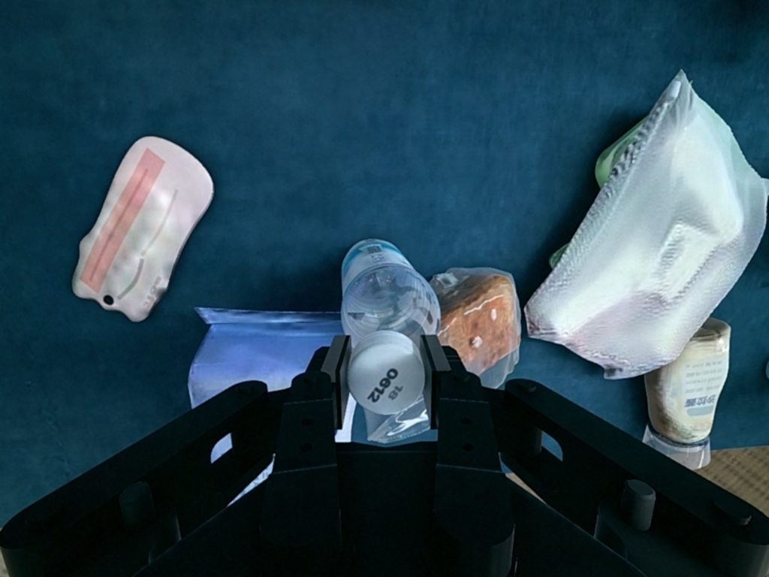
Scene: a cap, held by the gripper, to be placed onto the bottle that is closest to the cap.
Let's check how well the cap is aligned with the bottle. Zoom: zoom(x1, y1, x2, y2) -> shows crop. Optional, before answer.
zoom(310, 250, 470, 410)
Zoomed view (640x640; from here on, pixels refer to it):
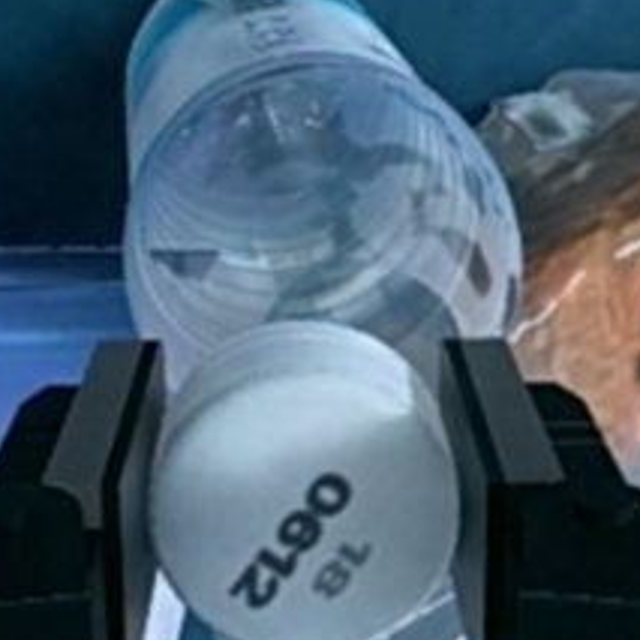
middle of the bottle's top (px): (379, 411)
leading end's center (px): (302, 452)
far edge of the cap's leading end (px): (341, 576)
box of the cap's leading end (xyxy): [160, 316, 444, 581]
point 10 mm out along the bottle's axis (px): (396, 454)
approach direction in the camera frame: [-0.13, -0.30, 0.95]
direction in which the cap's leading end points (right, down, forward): [0.00, -0.22, 0.98]
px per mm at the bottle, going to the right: 8.6
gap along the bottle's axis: 12.0 mm
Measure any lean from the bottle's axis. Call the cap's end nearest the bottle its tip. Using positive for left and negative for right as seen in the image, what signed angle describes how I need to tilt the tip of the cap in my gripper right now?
5°
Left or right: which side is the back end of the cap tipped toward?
Left
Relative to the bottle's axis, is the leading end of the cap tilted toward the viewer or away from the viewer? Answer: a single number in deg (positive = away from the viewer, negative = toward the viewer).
7
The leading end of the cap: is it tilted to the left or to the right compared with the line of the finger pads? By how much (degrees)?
0°
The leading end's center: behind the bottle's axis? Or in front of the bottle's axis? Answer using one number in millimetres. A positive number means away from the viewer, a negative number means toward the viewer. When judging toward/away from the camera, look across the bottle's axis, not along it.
-5.1
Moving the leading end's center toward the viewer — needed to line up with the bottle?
no
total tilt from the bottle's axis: 9°
